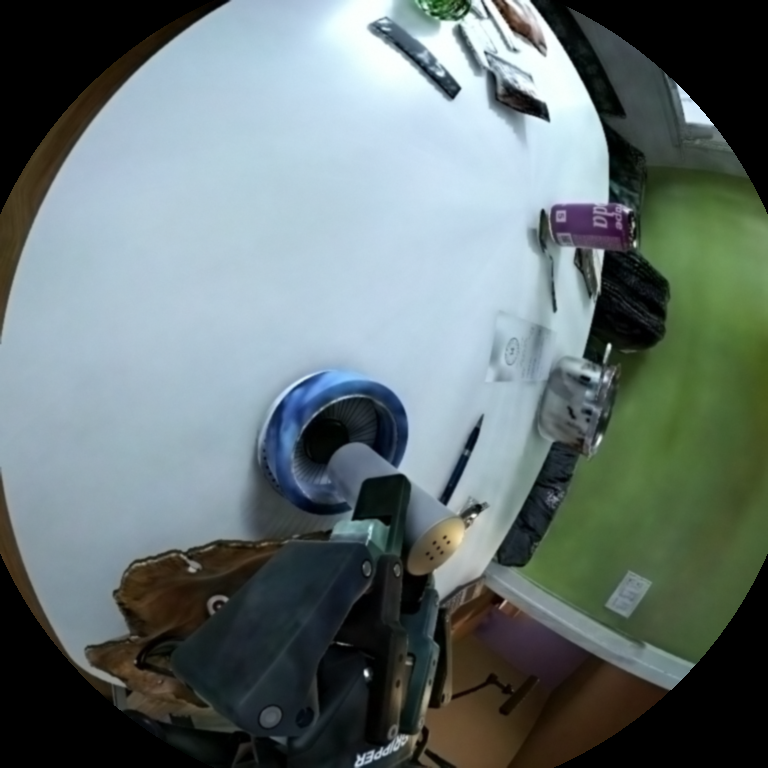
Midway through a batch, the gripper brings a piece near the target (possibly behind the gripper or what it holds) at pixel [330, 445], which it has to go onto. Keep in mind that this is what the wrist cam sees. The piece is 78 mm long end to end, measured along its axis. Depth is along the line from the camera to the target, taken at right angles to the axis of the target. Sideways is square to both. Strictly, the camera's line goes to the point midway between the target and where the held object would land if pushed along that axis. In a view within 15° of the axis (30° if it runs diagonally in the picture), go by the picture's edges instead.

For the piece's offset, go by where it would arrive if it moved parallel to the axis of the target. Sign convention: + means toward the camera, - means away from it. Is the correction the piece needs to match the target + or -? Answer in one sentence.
The correction is +.
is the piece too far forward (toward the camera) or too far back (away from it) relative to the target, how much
too far back, 4.2 mm
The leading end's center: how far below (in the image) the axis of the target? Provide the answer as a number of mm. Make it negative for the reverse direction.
0.2
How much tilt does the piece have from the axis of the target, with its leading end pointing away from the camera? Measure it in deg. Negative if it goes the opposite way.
5
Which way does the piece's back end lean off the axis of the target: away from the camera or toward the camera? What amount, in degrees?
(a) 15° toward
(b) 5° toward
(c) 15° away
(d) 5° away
b
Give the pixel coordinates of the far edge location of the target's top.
(343, 457)
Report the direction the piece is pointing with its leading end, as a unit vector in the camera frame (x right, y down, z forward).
[-0.53, -0.22, 0.82]
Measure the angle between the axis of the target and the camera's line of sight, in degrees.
38°
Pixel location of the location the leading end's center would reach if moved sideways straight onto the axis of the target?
(348, 462)
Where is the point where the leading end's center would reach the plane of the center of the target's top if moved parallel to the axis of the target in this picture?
(334, 449)
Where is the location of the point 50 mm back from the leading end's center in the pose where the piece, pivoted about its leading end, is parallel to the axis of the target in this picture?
(404, 514)
